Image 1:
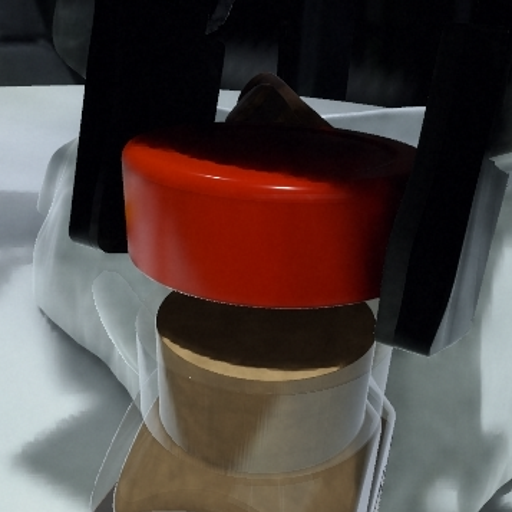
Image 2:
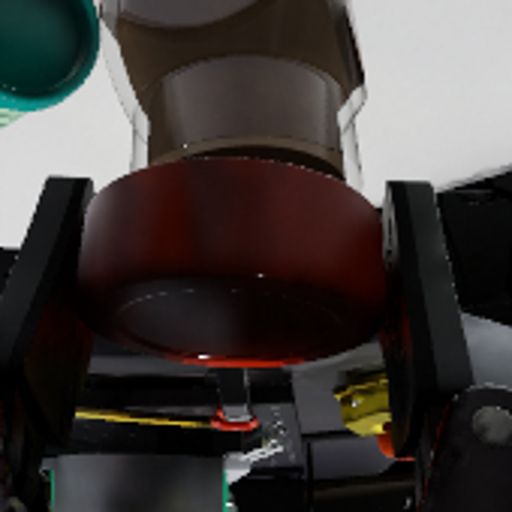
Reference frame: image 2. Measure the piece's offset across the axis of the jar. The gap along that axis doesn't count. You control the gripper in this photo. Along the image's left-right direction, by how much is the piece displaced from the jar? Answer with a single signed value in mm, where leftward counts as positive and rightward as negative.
+2.2 mm
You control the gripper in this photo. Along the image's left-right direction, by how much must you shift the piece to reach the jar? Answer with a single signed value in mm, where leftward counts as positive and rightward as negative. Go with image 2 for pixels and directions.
-2.2 mm
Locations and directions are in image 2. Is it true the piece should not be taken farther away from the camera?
No
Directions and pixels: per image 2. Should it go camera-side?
No.
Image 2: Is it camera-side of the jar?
Yes.
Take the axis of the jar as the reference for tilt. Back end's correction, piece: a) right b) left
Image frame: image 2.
a
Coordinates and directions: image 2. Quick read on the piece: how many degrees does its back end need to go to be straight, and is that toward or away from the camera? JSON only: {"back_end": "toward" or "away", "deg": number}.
{"back_end": "away", "deg": 2}
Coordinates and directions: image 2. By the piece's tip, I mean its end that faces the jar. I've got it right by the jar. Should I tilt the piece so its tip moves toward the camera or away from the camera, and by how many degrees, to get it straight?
Tip toward the camera, 2°
